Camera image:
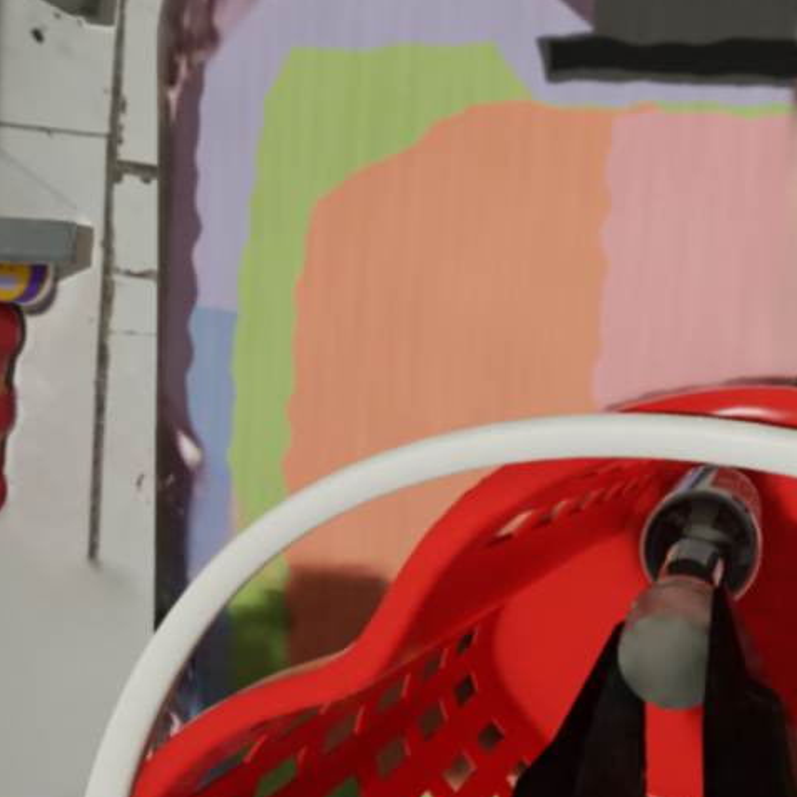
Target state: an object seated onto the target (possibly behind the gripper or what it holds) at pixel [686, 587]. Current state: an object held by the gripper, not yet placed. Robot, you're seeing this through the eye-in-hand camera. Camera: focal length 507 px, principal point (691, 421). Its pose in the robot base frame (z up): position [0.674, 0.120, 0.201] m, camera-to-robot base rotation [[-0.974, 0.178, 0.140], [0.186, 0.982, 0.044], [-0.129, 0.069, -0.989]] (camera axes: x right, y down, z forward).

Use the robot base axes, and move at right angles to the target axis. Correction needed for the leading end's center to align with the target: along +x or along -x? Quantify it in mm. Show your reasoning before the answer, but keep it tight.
Move right ≈ -1.8 mm, along [-0.88, 0.48, 0.00]
Move farther from the camera ≈ -2.2 mm, along [0.48, 0.88, 0.00]
x: -1.8 × -0.88 + -2.2 × 0.48 = 0.5 mm
Answer: +x, 0.5 mm
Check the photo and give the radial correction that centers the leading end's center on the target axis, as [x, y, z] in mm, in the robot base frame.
[0.5, -2.8, 0.0]
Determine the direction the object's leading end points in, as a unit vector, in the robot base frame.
[-0.06, -0.09, -0.99]
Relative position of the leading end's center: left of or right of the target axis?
Right
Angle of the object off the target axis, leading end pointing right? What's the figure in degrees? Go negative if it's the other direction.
1
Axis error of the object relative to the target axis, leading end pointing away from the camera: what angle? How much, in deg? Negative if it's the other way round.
-6
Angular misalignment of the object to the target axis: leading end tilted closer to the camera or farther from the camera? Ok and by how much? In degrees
Closer, 6°
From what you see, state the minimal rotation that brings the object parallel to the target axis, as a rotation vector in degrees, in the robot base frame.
[5, -3, 0]
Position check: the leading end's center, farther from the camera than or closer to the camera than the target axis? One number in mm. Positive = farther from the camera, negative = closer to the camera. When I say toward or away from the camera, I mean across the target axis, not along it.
2.2
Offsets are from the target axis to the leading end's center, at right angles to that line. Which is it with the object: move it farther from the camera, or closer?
Move it closer to the camera, 2.2 mm.
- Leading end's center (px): (683, 619)
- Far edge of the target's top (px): (676, 615)
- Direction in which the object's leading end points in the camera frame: [0.17, -0.17, 0.97]
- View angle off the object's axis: 33°
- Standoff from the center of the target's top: 10.9 mm
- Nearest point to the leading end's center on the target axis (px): (679, 607)
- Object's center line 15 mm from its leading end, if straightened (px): (672, 655)
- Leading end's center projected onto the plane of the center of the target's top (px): (690, 598)
